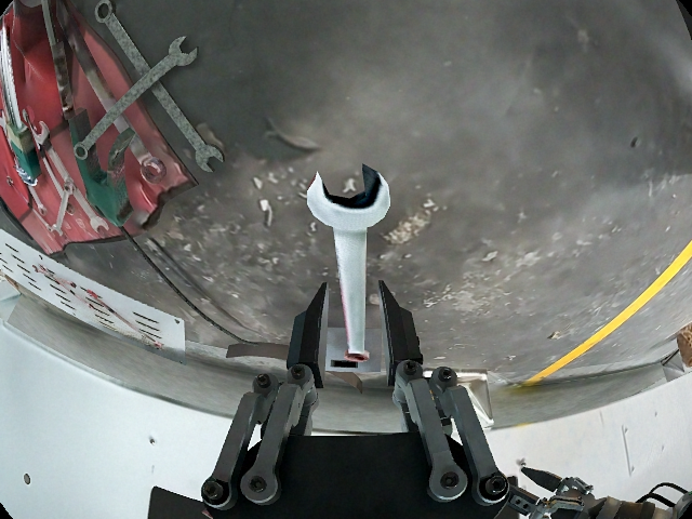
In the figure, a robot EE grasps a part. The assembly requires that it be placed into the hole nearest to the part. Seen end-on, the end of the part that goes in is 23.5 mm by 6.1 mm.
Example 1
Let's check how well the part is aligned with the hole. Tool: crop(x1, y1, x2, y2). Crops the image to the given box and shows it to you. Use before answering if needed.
crop(300, 300, 410, 410)
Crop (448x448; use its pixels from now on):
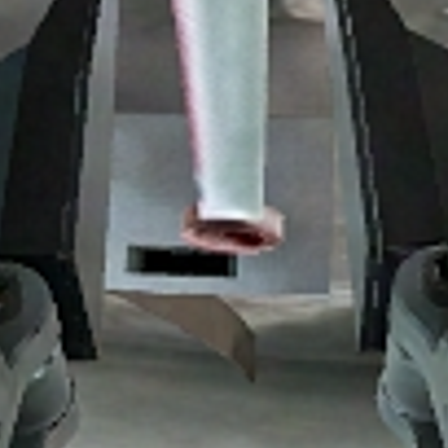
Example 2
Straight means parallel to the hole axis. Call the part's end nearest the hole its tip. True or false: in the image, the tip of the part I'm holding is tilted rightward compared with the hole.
False
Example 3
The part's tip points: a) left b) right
a
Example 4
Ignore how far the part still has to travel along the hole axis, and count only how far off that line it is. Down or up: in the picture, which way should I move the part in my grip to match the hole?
down
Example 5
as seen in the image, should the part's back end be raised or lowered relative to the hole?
it should be lowered.
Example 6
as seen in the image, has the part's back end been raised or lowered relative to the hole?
it's been raised.
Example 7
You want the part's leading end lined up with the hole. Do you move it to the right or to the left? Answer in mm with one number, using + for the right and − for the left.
-13.8
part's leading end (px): (233, 241)
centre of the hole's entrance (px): (181, 261)
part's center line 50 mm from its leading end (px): (228, 173)
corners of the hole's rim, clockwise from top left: (134, 246), (229, 250), (228, 276), (133, 272)
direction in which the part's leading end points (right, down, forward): [0.05, 0.59, 0.81]
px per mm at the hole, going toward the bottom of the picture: 3.9
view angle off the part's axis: 16°
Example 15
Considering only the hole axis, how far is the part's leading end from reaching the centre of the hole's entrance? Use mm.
Hard to tell from nearly end-on: about 0 to 28 mm. A side view would help.
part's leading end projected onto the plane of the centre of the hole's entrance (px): (235, 243)
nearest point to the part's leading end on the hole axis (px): (176, 259)
